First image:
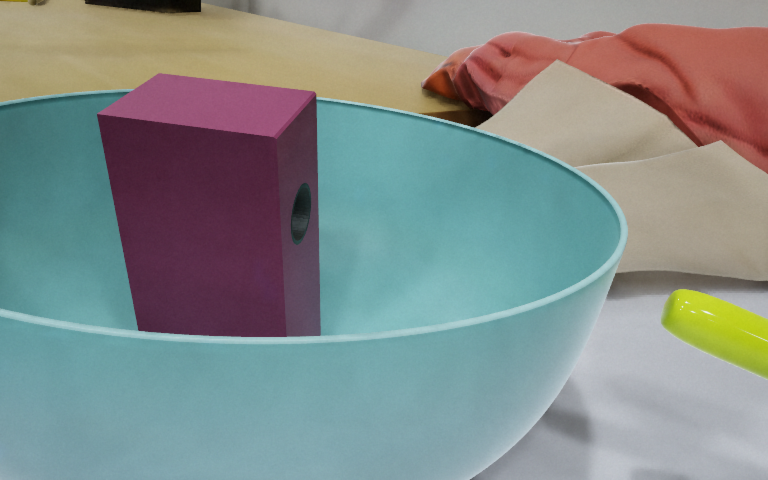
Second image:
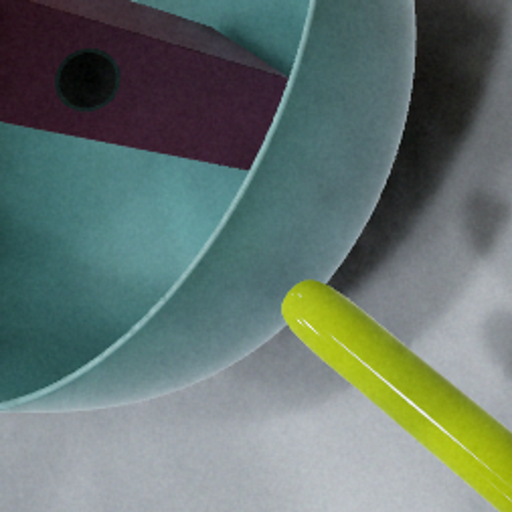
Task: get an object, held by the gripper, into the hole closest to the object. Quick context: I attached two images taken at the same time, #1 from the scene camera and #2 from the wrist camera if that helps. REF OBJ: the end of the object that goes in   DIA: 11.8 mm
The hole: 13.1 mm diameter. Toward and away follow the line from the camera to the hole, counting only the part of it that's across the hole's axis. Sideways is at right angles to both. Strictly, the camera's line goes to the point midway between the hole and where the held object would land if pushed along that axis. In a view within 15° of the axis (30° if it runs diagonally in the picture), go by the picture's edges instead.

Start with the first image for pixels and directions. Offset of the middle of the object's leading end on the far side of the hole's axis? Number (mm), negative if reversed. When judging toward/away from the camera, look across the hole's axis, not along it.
-5.4
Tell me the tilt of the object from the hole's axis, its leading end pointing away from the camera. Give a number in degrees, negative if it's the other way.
-3
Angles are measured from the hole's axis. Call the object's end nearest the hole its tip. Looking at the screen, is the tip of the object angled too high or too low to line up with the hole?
Too high
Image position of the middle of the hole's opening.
(301, 213)
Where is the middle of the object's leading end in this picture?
(667, 306)
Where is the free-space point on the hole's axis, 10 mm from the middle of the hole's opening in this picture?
(341, 219)
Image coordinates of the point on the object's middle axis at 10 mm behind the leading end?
(712, 325)
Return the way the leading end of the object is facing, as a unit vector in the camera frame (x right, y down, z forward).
[-0.91, -0.40, 0.13]
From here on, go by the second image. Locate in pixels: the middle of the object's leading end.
(296, 296)
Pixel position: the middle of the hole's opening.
(88, 80)
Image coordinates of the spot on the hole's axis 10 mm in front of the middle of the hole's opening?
(108, 97)
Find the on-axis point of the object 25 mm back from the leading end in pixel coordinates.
(391, 375)
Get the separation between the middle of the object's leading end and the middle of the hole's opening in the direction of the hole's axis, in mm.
84.7
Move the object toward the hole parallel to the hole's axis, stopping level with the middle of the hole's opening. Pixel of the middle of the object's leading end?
(92, 119)
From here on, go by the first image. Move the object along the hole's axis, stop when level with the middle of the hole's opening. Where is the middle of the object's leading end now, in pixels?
(289, 246)
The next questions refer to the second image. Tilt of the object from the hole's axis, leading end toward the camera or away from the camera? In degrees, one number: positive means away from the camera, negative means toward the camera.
-15
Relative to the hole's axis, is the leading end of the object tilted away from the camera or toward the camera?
Toward
